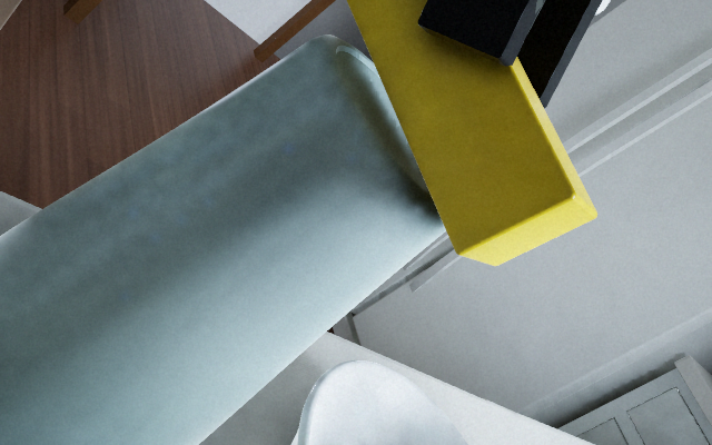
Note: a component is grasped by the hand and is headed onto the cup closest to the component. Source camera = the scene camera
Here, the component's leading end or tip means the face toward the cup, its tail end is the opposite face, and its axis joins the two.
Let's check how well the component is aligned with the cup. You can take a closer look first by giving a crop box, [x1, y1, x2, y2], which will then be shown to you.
[170, 0, 570, 400]
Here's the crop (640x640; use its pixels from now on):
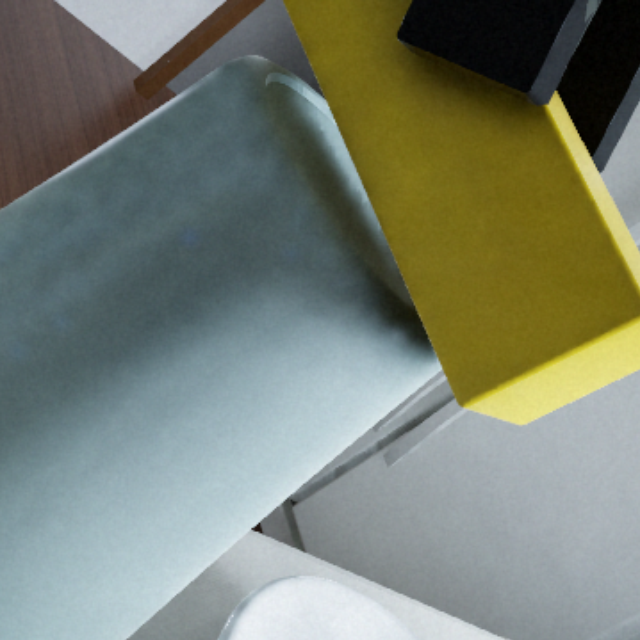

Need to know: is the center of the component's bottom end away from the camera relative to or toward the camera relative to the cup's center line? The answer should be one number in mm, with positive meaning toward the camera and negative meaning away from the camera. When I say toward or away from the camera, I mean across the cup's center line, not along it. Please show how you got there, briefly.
Leading end at [382, 174], cup at [359, 200]
Gap along the axis ≈ 6.8 mm
Pushed straight on, it lands at [346, 201]
Its miss has a component of 10.8 px toward the camera
Scale that way ≈ 1.55 px/mm
Offset = 10.8 / 1.55 = 7.0 mm
Answer: 7.0

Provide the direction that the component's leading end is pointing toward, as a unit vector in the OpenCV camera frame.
[-0.82, 0.45, 0.36]

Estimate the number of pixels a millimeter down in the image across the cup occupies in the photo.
6.4

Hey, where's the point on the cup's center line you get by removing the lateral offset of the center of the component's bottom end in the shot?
[393, 174]

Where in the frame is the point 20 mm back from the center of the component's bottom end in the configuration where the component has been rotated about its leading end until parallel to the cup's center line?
[492, 92]
